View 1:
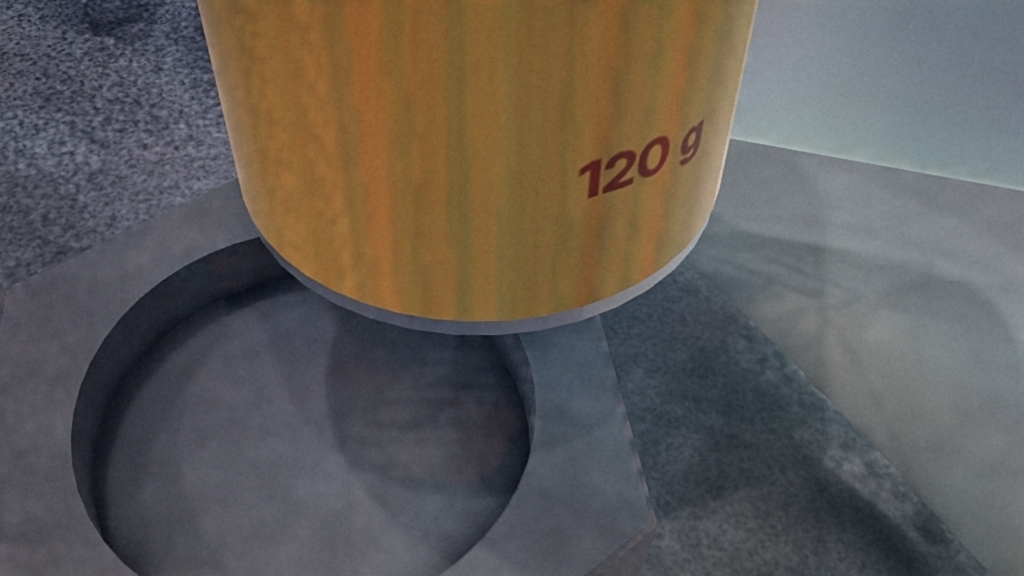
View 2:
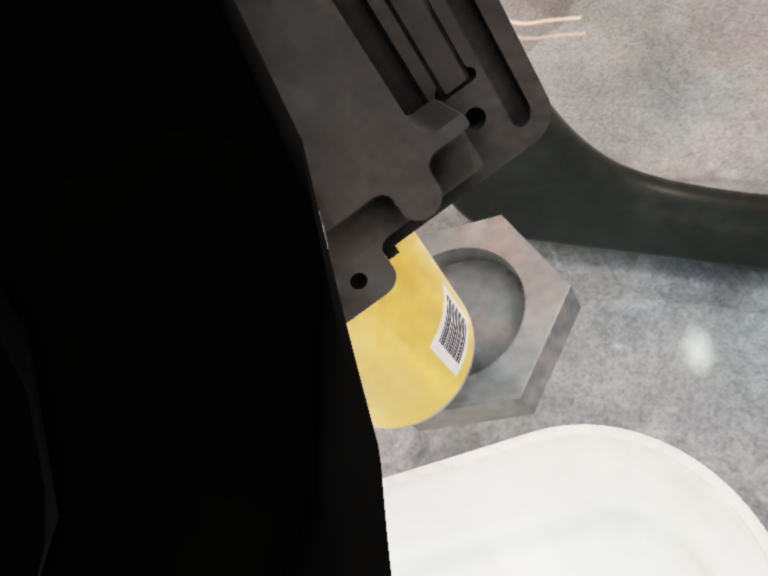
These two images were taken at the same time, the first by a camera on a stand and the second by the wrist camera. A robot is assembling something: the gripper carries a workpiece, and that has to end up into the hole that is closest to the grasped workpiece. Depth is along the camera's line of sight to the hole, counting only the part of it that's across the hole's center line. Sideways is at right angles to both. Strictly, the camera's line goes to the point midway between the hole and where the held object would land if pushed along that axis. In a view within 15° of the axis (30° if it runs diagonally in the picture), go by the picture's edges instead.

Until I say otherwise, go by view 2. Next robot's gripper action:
Tilt the workpiece's back end 6° away from the viewer, pivoting on its bottom. Move the workpiece 28.9 mm to the right and 14.7 mm away from the viewer. Then guide it straight in.
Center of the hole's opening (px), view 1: (309, 398)
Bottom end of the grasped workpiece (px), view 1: (481, 159)
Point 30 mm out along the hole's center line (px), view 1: (287, 268)
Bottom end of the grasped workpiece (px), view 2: (397, 350)
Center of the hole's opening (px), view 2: (452, 310)
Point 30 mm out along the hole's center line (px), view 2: (427, 279)
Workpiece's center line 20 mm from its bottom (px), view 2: (378, 332)
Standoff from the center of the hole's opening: 28.6 mm
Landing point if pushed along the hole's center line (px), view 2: (424, 375)
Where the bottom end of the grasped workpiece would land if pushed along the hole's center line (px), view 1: (475, 287)
